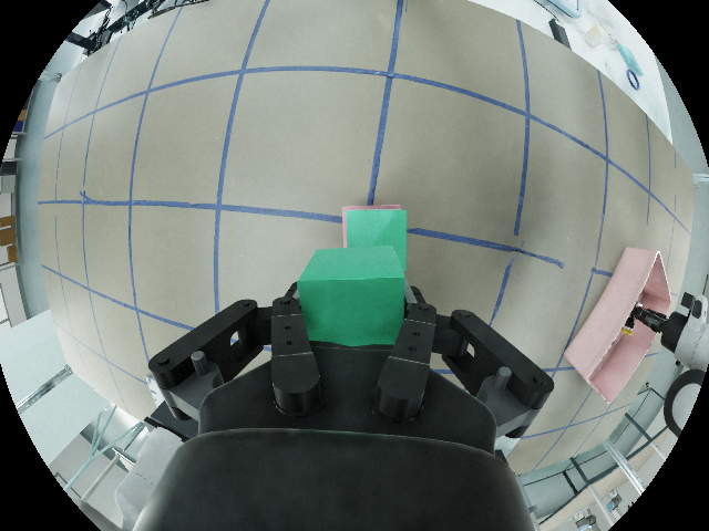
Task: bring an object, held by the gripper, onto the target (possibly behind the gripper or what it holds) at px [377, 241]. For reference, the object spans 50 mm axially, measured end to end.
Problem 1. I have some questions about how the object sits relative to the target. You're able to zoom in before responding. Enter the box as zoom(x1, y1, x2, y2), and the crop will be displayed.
zoom(300, 180, 470, 350)
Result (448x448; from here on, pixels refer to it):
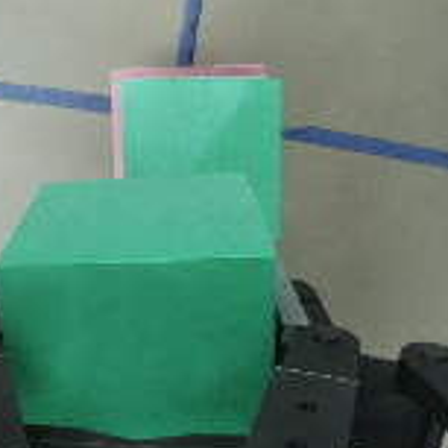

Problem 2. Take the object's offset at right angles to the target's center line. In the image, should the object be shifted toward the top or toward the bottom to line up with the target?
Toward the top

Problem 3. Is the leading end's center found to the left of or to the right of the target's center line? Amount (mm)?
left, 15.4 mm

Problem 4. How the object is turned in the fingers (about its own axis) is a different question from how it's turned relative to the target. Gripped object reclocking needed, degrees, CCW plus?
-6°

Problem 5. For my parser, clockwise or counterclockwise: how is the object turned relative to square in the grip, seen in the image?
counterclockwise

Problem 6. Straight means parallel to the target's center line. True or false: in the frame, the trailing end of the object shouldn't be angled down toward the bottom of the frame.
True

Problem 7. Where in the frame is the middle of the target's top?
(203, 162)

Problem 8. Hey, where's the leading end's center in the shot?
(147, 267)

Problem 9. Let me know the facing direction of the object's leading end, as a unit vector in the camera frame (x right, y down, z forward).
[0.03, -0.35, 0.94]

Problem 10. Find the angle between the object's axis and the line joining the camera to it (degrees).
24 degrees

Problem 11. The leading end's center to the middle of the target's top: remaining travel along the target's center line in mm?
Can't tell exactly when looking along the axis: probably 33 to 54 mm. A look from the side would help.
